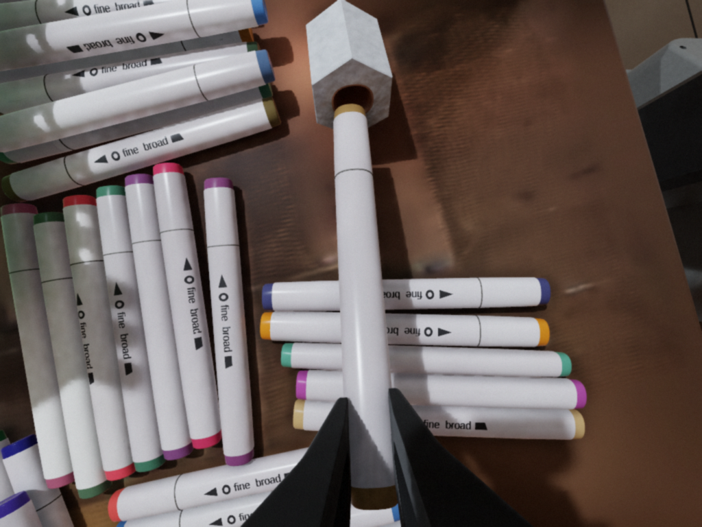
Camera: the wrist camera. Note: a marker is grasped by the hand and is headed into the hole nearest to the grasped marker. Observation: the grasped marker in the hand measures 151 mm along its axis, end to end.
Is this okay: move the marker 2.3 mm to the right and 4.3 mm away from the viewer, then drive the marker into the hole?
No. That move goes the wrong way. Swing the marker's rear end 4° to the right and 5° toward the viewer, pivoting on its leading end. Shift the marker 2.3 mm to the right and 4.3 mm toward the viewer. Then push it straight in.
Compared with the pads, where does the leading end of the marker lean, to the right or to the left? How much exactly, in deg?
Left, 1°
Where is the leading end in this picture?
[349, 113]
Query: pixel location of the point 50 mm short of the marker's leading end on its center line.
[355, 208]
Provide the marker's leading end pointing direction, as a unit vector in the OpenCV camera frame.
[-0.05, -0.93, 0.37]
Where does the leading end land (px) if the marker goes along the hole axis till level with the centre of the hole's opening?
[349, 110]
